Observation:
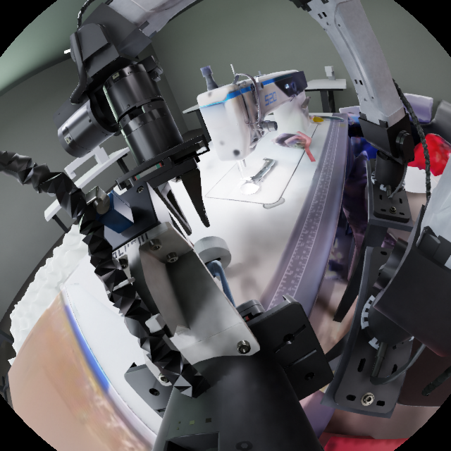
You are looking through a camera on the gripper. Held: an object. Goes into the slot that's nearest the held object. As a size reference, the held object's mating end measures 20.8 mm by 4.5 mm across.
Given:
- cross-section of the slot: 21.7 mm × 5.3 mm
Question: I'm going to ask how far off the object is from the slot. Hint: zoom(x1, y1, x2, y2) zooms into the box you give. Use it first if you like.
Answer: zoom(160, 210, 260, 310)
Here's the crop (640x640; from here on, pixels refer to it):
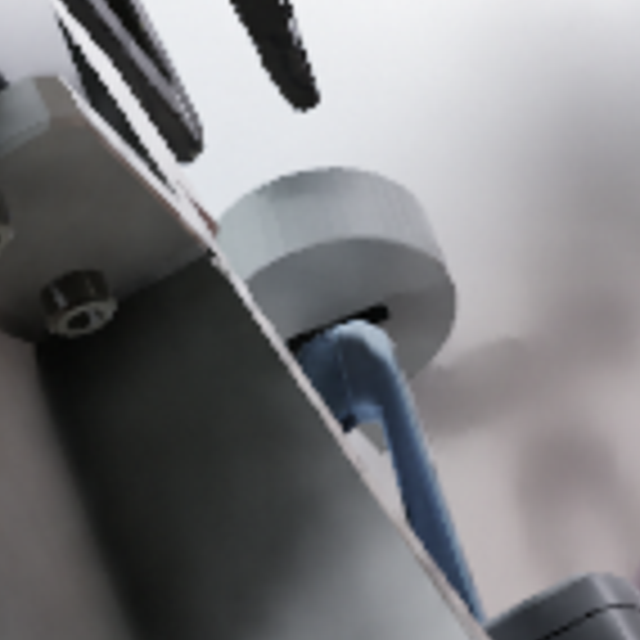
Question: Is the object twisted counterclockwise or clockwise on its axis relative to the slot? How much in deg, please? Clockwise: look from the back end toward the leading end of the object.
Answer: 5 degrees counterclockwise
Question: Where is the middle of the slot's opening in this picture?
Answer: [336, 330]
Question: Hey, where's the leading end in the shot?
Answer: [334, 335]
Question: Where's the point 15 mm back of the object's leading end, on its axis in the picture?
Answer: [350, 394]
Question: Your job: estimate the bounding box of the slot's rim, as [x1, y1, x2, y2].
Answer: [280, 302, 391, 357]
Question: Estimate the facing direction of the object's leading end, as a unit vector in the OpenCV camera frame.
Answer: [-0.24, -0.59, 0.77]
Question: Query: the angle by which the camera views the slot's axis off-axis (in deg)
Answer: 49
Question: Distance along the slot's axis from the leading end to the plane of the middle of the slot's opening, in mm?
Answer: 3.9 mm
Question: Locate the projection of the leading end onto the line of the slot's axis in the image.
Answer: [340, 344]
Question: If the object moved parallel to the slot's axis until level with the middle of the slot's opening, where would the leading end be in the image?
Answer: [330, 320]
